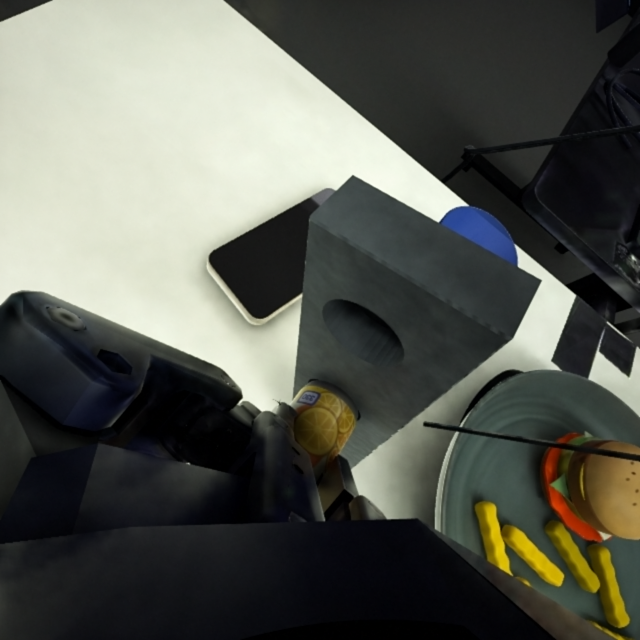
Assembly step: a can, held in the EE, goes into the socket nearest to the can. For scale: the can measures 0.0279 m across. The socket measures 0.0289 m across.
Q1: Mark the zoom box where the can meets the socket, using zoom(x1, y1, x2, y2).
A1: zoom(280, 330, 410, 460)
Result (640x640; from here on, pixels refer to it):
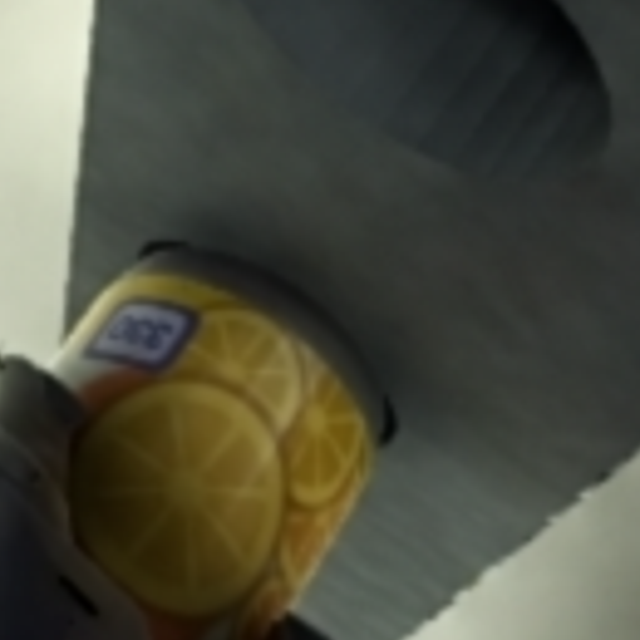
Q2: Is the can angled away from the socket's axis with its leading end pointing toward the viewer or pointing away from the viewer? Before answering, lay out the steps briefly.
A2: If it were straight, the can would be seen about 73° from end-on
It's seen about 58° from end-on
Its tail end leans 73 - 58 = 15° toward the viewer, so its leading end points away from the viewer
So: away
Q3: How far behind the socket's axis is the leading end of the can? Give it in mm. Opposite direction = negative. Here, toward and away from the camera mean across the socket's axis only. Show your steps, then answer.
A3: Leading end at [253, 355], socket at [264, 344]
Gap along the axis ≈ 3.5 mm
Pushed straight in, it lands at [275, 325]
Its miss has a component of 22.6 px toward the viewer
Scale that way ≈ 3.47 px/mm
Offset = 22.6 / 3.47 = 6.5 mm
So: -6.5
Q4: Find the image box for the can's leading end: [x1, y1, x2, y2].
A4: [126, 242, 389, 461]
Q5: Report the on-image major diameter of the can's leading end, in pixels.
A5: 302
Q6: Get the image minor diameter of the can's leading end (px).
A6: 160
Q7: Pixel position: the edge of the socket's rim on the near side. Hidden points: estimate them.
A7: [295, 302]
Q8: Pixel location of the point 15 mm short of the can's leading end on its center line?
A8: [167, 484]
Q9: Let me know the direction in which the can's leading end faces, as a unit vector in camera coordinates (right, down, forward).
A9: [0.50, -0.57, 0.65]
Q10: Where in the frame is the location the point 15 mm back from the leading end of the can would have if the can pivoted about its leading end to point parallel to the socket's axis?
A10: [154, 493]
